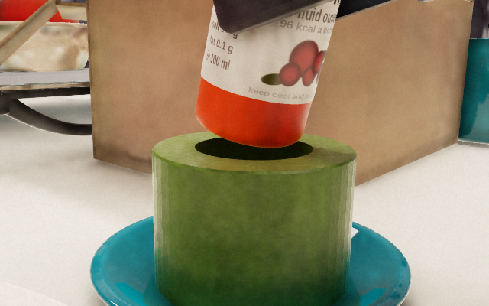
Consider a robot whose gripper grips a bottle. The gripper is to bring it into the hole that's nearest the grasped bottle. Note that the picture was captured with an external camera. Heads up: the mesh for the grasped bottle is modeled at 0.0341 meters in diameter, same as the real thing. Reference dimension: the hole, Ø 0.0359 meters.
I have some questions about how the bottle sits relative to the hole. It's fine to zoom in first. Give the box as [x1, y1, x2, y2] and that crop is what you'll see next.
[180, 0, 400, 220]
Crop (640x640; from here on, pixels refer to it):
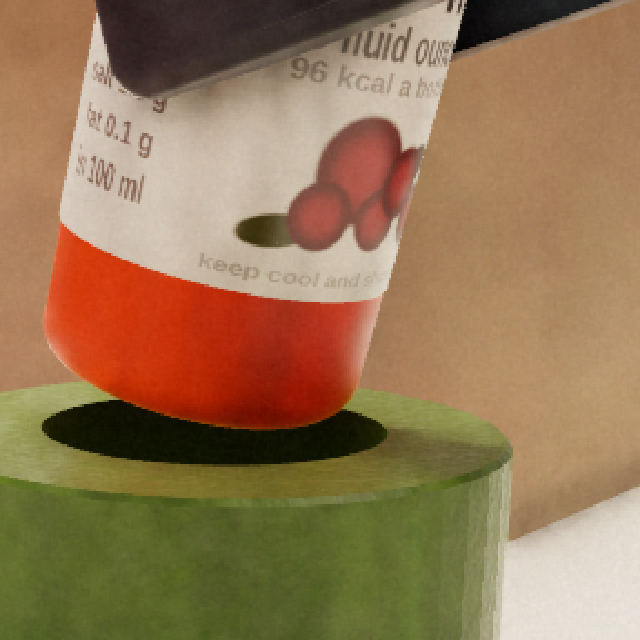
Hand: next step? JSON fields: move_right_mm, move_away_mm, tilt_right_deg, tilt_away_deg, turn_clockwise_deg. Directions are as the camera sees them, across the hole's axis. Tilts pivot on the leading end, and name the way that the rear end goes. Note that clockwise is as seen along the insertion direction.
{"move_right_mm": 2.3, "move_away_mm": -2.8, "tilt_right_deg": -12, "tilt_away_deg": 9, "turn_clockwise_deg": 0}
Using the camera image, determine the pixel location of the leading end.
(193, 377)
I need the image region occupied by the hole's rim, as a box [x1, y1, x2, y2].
[41, 394, 386, 465]
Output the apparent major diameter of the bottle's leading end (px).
300
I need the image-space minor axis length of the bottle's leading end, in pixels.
96
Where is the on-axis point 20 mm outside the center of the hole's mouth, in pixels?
(218, 233)
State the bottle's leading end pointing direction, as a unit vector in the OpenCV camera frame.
[-0.21, 0.91, 0.36]
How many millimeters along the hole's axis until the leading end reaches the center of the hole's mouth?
4.7 mm
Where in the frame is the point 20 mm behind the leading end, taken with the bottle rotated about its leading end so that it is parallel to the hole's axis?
(196, 185)
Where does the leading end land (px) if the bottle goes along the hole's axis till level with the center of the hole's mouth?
(193, 420)
